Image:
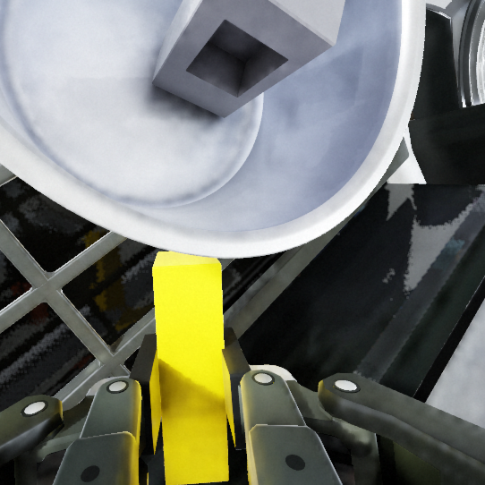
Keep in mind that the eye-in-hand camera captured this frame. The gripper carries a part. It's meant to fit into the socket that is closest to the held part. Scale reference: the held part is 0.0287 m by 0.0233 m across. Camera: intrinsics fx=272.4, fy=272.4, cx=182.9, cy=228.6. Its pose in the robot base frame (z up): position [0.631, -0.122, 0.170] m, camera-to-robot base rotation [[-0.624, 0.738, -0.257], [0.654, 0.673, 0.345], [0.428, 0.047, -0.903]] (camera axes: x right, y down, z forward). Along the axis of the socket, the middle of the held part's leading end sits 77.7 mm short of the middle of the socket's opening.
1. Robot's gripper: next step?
Tilt the part's tail end 16° to the left and 10° nearer to the camera, pivoting on its leading end. Twist it 20° clockwise, as seen from its tail end. Move the part 2.9 mm nearer to the camera. Then push it straight in.
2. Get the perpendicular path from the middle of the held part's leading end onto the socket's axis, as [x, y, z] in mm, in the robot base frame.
[0.5, -1.0, 2.7]
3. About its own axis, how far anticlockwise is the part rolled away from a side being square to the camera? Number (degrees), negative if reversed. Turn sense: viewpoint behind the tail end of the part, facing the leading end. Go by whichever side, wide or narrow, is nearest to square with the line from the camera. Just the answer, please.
-2
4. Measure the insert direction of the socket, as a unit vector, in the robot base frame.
[-0.88, -0.48, 0.00]
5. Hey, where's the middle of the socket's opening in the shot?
[232, 65]
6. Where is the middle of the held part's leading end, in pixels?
[185, 256]
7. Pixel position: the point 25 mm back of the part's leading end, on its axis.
[188, 318]
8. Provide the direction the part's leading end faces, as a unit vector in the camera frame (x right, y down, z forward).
[-0.05, -0.99, -0.10]
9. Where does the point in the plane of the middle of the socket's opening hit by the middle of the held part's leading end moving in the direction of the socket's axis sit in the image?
[230, 70]
